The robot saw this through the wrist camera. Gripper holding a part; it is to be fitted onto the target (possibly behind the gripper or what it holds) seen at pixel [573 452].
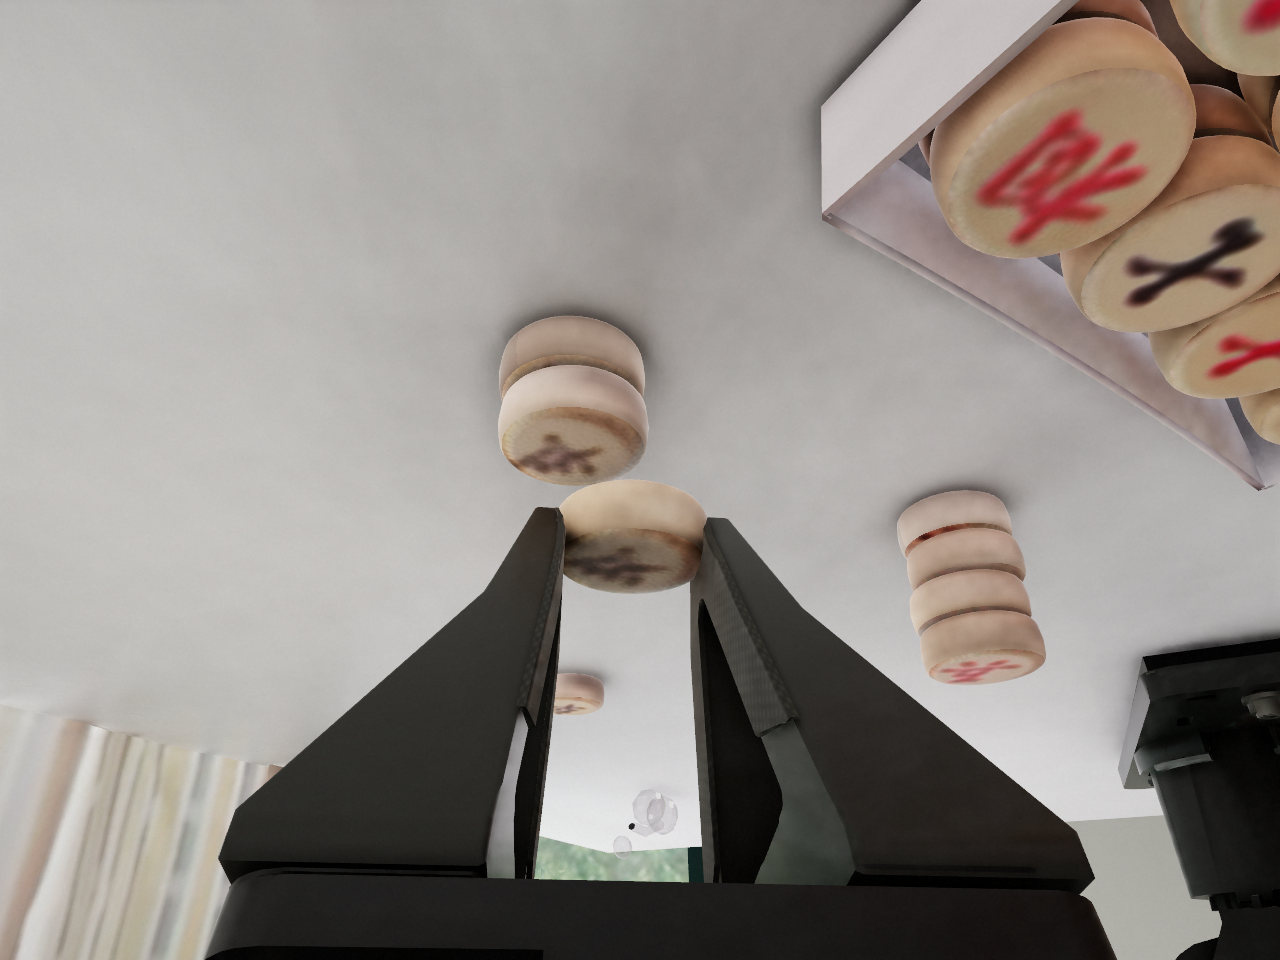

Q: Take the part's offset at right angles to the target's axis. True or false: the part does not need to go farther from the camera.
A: True
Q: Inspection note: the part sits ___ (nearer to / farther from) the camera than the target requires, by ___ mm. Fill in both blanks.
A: Farther from, 3.4 mm
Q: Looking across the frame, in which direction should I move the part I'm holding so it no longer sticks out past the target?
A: To the left.
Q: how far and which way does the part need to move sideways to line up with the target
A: 10.4 mm left
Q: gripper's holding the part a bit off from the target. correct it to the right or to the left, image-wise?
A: to the left
